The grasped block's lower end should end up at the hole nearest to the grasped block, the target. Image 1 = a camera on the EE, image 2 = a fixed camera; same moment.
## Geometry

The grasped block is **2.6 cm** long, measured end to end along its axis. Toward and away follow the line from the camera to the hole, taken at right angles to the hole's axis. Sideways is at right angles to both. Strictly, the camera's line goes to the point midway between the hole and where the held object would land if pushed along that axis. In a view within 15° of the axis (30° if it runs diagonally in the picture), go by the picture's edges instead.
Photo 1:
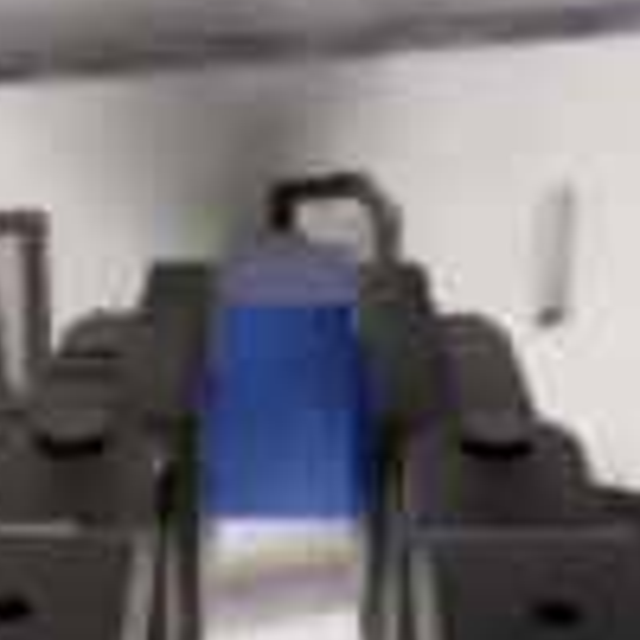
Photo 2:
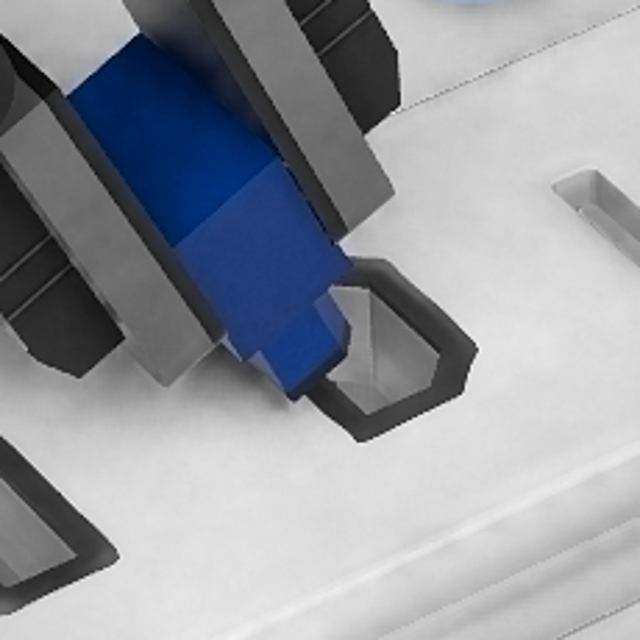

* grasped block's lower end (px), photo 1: (287, 307)
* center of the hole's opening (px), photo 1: (336, 283)
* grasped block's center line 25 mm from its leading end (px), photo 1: (285, 409)
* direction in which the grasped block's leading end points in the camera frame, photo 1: [0.03, -0.18, 0.98]
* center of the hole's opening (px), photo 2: (356, 337)
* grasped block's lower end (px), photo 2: (275, 322)
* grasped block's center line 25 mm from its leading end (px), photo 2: (160, 148)
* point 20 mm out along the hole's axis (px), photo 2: (347, 150)
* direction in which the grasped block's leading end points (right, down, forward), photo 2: [0.38, 0.59, 0.71]
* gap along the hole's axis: 5.2 mm
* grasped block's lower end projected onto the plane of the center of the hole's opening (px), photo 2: (278, 370)
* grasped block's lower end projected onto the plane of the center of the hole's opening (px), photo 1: (268, 290)
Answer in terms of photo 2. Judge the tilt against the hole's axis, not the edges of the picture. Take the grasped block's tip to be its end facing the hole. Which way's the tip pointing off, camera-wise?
Away from the camera.
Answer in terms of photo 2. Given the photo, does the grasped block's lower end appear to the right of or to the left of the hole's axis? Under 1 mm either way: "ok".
left
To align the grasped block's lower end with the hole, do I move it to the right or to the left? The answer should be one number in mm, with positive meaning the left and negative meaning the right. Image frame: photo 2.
-6.7
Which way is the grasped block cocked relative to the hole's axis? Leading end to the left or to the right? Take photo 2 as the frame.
right
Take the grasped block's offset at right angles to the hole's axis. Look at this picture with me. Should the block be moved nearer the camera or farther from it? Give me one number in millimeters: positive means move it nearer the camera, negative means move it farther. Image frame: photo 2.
-3.8 mm
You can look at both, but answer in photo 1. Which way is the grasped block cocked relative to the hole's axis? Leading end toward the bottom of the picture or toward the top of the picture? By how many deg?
up, 15°
